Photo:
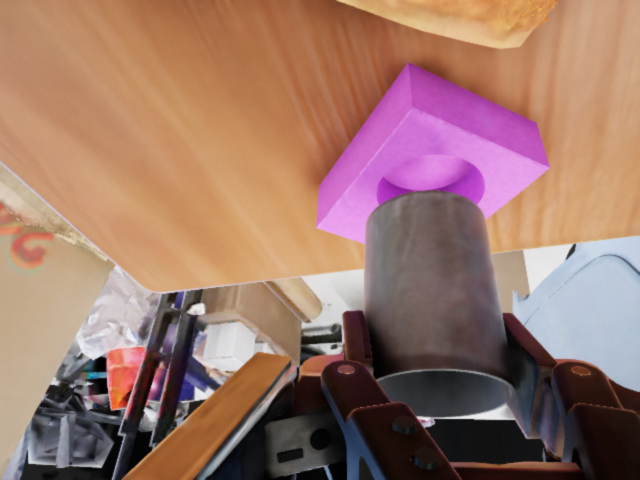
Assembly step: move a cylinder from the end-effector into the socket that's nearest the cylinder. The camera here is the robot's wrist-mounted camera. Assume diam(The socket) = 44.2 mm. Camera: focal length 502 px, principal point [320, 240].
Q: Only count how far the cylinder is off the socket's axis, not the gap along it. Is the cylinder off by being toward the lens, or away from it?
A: Toward the lens, 13.6 mm.
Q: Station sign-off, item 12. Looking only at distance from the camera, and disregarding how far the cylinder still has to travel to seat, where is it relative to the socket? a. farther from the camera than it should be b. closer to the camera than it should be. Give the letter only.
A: b
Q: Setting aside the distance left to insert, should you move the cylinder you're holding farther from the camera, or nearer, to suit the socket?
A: Farther
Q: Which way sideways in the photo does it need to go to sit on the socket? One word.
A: right
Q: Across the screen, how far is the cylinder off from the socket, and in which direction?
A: 3.4 mm to the left
